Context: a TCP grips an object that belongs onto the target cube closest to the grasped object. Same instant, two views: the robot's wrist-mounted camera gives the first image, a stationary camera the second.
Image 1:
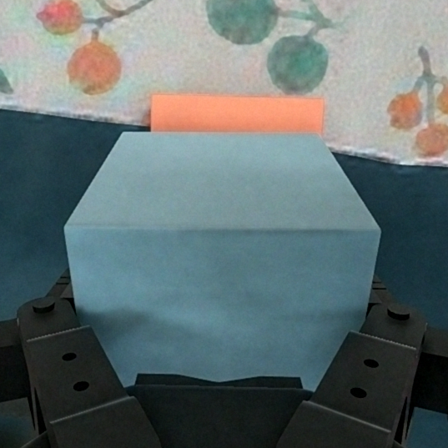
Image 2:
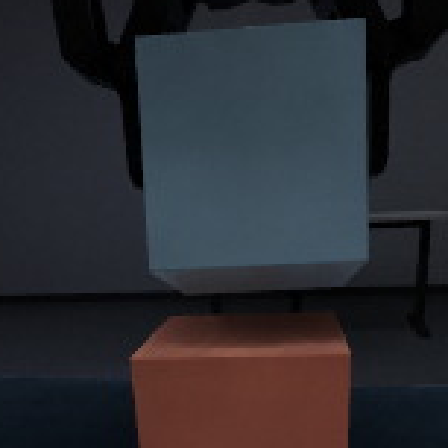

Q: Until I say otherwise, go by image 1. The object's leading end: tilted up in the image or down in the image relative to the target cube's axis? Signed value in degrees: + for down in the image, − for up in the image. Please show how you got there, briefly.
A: Leading end at (219,219)
50 mm back along its center line: (218,301)
If it were straight, that would be at (216,262)
The difference has a component of 41.4 px down in the image
At about 3.33 px/mm, that's 41.4 / 3.33 = 12.4 mm
Its tail end leans asin(12.4 / 50) = 14° that way, so its leading end points up in the image
Answer: -14
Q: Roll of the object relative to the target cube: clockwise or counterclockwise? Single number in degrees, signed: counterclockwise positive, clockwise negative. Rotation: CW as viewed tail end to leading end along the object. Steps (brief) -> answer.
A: Across its leading end, its midline runs from (129,218) to (309,220)
Matched to the target cube, that would run from (129,216) to (309,222)
So it's rolled about 1° counterclockwise
Answer: 1
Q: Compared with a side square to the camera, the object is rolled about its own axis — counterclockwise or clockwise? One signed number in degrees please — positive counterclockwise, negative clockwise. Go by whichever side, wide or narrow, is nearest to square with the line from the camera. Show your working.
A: Across its leading end, its midline runs from (129,218) to (309,220)
Square to the camera, that would run from (129,218) to (309,219)
So it's rolled about 0°
Answer: 0
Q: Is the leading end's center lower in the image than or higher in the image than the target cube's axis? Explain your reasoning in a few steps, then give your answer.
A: Leading end at (219,219), target cube at (234,181)
Gap along the axis ≈ 16.2 mm
Pushed straight on, it lands at (219,209)
Its miss has a component of 28.5 px down in the image
Scale that way ≈ 2.36 px/mm
Offset = 28.5 / 2.36 = 12.1 mm
Answer: Lower
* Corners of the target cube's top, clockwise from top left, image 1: (149,92), (327,97), (314,265), (148,258)
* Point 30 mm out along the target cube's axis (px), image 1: (235,195)
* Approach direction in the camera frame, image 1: [0.05, -0.19, 0.98]
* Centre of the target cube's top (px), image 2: (245,331)
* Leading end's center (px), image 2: (260,280)
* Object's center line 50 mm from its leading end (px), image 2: (255,140)
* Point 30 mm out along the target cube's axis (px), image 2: (242,245)
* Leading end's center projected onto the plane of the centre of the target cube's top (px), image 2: (261,323)
